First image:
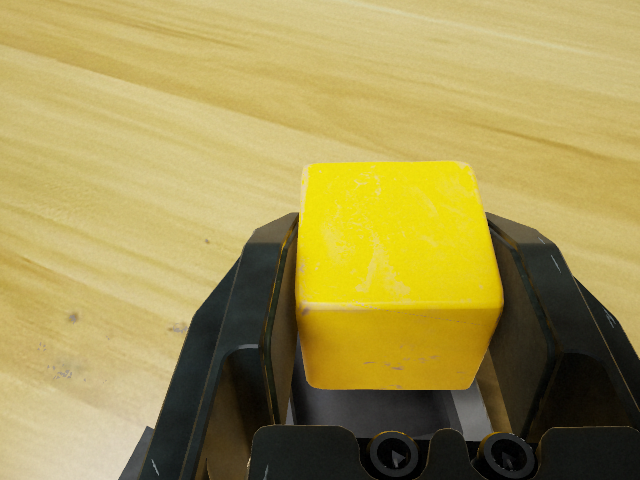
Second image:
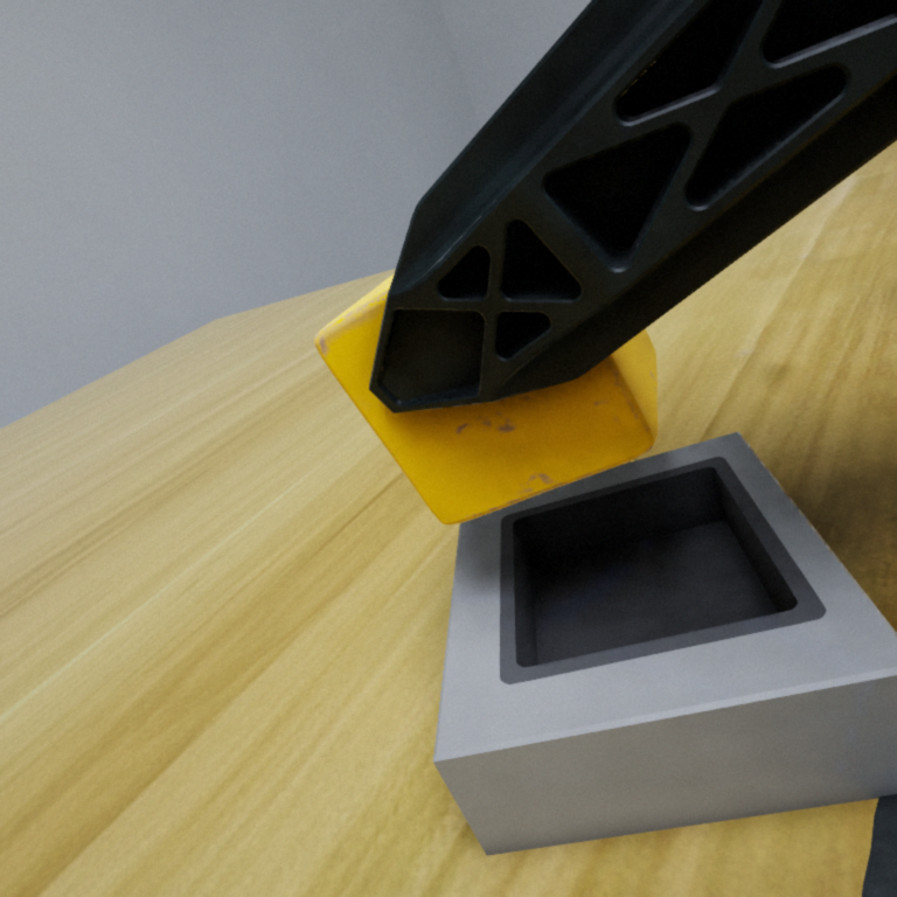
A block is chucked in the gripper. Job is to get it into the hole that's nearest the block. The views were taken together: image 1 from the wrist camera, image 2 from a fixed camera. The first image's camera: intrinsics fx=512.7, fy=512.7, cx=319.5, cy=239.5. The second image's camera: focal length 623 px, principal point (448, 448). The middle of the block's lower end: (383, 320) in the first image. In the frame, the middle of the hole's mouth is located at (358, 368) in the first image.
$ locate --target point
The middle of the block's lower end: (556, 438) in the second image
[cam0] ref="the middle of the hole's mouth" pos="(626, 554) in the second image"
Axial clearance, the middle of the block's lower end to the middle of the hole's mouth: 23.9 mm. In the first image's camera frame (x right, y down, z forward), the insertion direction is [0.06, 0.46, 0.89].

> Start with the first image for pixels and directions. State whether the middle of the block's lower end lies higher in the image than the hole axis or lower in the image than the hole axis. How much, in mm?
7.3 mm higher
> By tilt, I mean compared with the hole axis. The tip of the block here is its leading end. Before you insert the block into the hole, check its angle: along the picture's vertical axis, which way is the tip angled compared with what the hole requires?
Down
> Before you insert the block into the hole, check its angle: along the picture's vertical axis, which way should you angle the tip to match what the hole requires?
Up
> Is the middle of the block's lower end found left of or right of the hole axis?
Right
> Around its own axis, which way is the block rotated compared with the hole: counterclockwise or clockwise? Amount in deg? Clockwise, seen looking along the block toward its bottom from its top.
11 degrees clockwise
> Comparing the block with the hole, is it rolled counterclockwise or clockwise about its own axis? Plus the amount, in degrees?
11 degrees clockwise
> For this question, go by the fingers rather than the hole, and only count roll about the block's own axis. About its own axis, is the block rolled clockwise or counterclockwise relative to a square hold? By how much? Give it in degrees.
1 degree counterclockwise
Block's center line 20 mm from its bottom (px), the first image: (387, 278)
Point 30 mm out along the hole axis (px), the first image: (359, 340)
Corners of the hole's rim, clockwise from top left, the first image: (276, 315), (410, 288), (451, 429), (299, 461)
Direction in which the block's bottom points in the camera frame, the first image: [0.05, 0.63, 0.78]
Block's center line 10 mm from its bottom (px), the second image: (530, 394)
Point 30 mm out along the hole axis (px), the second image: (583, 417)
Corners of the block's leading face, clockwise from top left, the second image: (489, 428), (658, 353), (662, 453), (441, 534)
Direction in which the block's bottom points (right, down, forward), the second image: [0.53, 0.79, 0.30]
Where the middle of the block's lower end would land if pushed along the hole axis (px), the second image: (591, 538)
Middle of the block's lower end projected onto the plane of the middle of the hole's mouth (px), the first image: (379, 345)
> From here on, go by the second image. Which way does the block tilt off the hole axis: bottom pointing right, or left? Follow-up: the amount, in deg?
11 degrees right
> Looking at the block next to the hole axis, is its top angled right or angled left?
Left
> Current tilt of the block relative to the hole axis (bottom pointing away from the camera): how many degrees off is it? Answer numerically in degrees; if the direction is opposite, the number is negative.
-3
